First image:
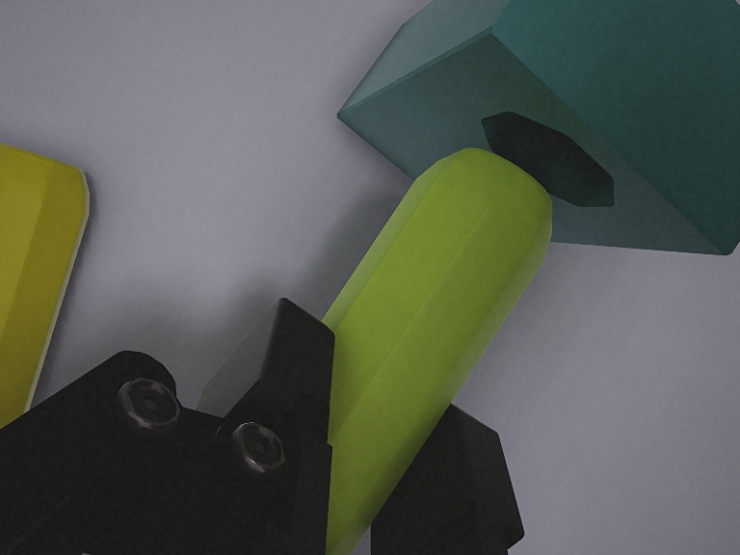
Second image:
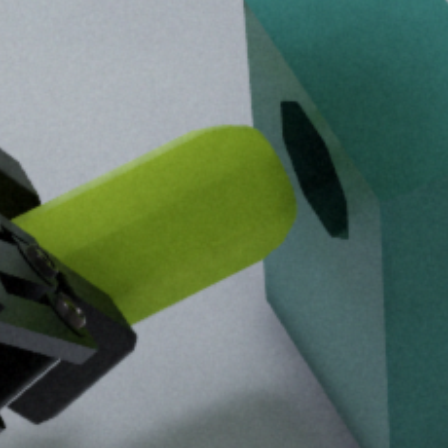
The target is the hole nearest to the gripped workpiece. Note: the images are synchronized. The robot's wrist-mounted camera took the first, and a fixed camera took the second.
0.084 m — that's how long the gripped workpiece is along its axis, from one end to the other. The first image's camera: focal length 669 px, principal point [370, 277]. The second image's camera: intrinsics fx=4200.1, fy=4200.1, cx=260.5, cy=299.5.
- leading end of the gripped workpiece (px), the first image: [507, 176]
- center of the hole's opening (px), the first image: [546, 162]
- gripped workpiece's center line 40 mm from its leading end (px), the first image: [340, 428]
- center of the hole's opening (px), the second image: [314, 169]
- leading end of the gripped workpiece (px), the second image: [273, 171]
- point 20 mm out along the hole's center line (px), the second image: [178, 226]
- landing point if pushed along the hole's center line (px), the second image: [304, 159]
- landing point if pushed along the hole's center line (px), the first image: [527, 148]
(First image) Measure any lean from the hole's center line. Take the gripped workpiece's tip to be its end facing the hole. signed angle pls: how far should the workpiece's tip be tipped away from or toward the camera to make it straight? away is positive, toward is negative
+4°
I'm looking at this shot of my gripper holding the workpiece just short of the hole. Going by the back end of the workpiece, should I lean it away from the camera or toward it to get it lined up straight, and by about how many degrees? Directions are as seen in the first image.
Toward the camera, 4°
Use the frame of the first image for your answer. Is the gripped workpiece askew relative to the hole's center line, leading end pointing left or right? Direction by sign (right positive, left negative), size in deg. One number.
-1
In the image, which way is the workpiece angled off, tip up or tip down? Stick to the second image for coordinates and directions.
Tip up
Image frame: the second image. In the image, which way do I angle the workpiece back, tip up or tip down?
Tip down
